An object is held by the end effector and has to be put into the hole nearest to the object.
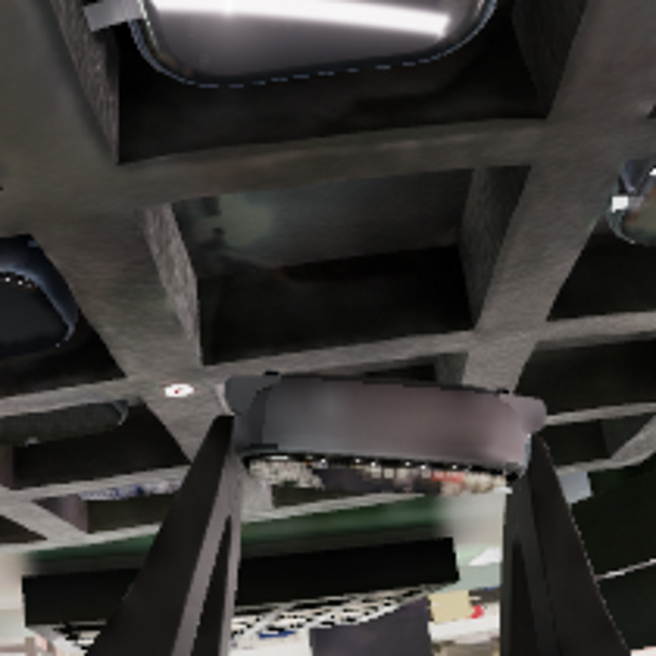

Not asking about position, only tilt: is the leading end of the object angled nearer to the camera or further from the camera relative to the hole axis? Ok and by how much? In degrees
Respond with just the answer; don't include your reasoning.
nearer, 6.4°

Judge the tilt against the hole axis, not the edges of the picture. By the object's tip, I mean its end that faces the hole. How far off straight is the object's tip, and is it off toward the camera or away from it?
6.4°, toward the camera

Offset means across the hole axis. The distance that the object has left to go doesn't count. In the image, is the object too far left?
No

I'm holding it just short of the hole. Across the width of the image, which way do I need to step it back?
To the left.

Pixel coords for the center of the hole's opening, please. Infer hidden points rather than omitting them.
[336, 278]

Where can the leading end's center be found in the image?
[380, 394]

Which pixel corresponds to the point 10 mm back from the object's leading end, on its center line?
[377, 455]

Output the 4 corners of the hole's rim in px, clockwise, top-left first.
[129, 207], [533, 162], [475, 330], [199, 366]

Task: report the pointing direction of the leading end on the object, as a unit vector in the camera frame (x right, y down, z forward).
[0.05, -0.99, 0.16]

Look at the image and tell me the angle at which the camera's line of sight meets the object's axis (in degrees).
76.7°

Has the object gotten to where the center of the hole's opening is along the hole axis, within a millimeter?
no

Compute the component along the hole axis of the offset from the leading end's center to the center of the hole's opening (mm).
22 mm

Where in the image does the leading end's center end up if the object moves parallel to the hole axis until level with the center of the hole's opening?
[361, 275]
